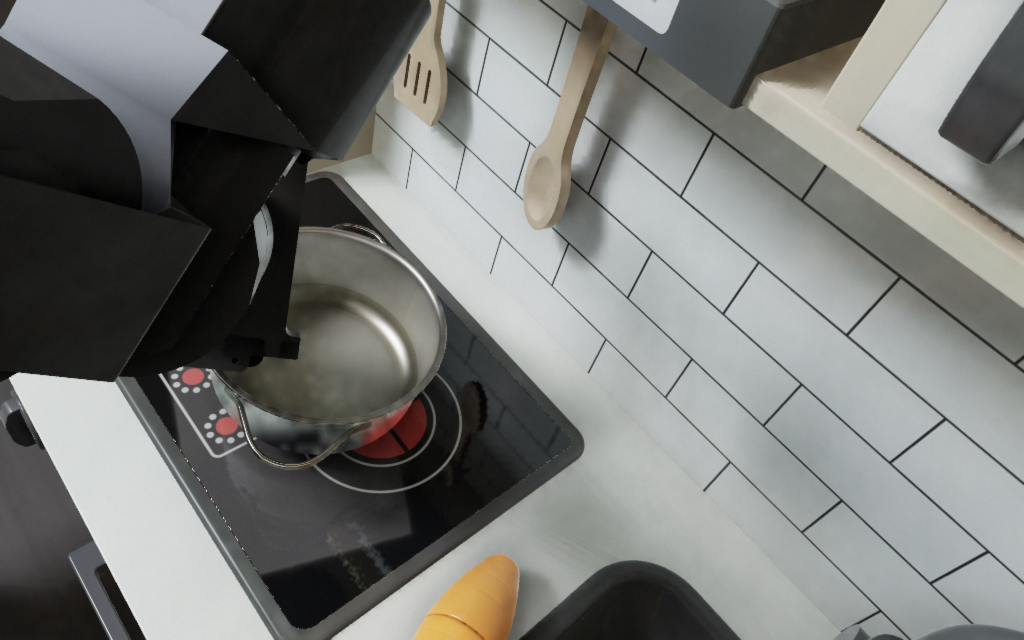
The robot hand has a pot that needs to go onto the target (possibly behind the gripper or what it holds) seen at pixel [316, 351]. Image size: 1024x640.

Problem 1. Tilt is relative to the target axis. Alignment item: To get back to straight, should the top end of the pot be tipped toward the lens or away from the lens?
The top end should be tipped 3.0° away from the lens.

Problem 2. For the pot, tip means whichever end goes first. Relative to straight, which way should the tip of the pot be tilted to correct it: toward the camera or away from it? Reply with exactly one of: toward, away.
toward

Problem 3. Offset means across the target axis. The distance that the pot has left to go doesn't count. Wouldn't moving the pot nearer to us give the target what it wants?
No

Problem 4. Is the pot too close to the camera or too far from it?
Too close

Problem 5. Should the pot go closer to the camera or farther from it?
Farther

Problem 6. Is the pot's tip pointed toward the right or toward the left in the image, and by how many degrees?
Toward the left, 4.8°
